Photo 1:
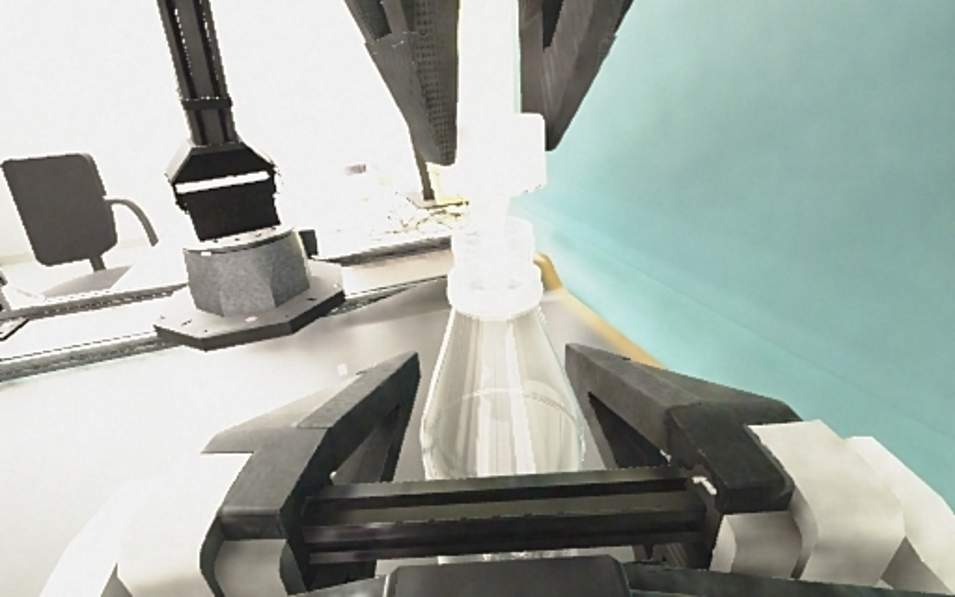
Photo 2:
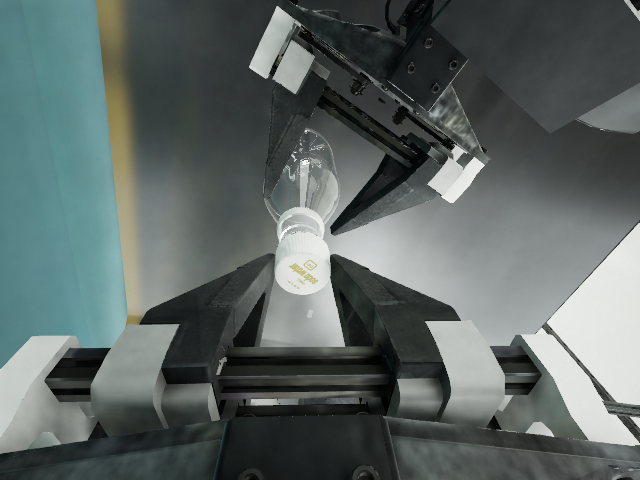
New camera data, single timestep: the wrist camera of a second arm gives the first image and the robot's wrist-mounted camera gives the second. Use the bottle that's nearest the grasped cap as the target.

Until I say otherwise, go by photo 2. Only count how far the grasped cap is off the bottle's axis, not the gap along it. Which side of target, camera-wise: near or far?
Near.
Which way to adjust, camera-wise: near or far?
Far.
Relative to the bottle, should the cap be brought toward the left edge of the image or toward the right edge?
It should be brought toward the left edge.
